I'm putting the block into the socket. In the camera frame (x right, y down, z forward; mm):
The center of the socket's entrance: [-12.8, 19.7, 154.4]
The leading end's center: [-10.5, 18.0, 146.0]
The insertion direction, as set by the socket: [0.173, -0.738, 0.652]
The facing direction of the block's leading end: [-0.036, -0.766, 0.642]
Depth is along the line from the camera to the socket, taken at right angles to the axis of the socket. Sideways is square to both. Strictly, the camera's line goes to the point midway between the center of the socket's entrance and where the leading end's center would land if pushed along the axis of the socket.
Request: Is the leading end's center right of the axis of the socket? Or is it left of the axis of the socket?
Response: Right
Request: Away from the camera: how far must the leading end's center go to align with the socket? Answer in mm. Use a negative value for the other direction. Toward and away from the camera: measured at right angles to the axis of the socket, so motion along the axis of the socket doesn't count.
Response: 8
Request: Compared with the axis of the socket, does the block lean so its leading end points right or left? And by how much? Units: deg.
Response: 12° left
